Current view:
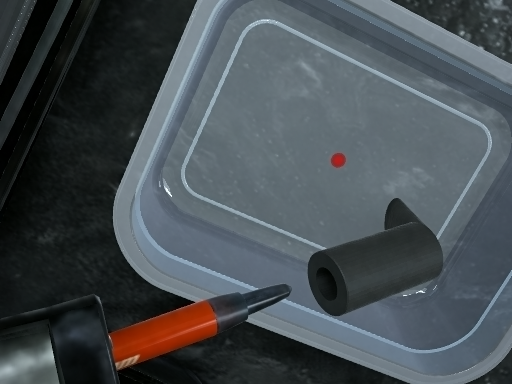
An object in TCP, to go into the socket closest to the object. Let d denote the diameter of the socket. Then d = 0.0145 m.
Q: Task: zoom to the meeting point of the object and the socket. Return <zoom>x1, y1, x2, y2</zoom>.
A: <zoom>160, 164, 380, 384</zoom>
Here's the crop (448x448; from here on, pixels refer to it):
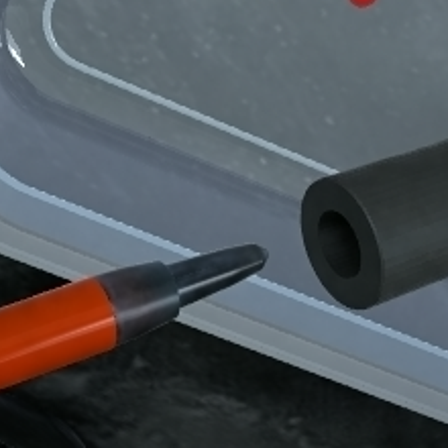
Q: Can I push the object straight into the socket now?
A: No. Move the object 3 mm toward the bottom of the picture and 3 mm away from the viewer. Then push it straight in.
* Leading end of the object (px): [266, 252]
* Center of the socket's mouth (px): [339, 244]
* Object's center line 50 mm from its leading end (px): [29, 338]
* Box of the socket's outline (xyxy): [318, 210, 360, 279]
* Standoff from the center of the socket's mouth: 18 mm
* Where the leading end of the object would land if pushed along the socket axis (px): [342, 226]
